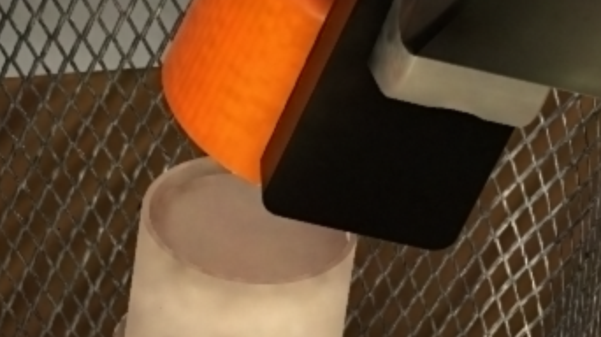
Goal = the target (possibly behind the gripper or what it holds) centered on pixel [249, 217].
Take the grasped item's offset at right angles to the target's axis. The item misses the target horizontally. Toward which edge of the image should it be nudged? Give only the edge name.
left
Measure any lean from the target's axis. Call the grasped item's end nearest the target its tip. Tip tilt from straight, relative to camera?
4° away from the camera.
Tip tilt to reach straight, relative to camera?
4° toward the camera.
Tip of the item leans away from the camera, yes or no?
Yes
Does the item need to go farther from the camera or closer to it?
Farther from the camera, by 1.3 mm.
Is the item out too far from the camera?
No
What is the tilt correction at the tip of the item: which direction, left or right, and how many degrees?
Right, 15°
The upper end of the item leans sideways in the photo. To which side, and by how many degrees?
Right, 15°
